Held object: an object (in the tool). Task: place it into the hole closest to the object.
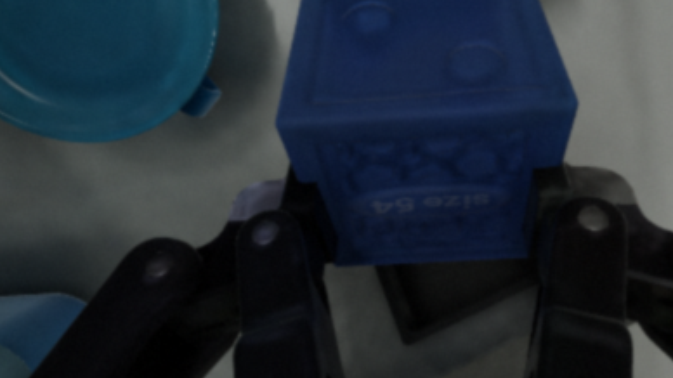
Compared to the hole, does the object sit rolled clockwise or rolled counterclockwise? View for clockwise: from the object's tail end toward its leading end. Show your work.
Across its leading end, its midline runs from [338, 191] to [518, 178]
Matched to the hole, that would run from [342, 214] to [508, 157]
So it's rolled about 19° clockwise
Answer: clockwise
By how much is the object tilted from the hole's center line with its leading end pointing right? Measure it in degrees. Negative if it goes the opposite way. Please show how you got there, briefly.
Leading end at [428, 185]
50 mm back along its center line: [419, 38]
If it were straight, that would be at [365, 47]
The difference has a component of 53.2 px right
At about 4.64 px/mm, that's 53.2 / 4.64 = 11.5 mm
Its tail end leans asin(11.5 / 50) = 13° that way, so its leading end points left
Answer: -13
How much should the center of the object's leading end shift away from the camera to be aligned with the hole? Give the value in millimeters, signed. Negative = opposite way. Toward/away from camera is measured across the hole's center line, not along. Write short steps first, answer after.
Leading end at [428, 185], hole at [457, 222]
Gap along the axis ≈ 18.1 mm
Pushed straight in, it lands at [443, 218]
Its miss has a component of 9.2 px away from the camera
Scale that way ≈ 2.51 px/mm
Offset = 9.2 / 2.51 = 3.7 mm
Answer: -3.7
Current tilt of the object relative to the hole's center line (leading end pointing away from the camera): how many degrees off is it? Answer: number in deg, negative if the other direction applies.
4
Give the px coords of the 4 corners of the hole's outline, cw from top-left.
[359, 202], [494, 133], [584, 248], [411, 335]
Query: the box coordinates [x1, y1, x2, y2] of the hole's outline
[359, 133, 584, 335]
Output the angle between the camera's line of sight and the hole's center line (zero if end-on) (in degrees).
36
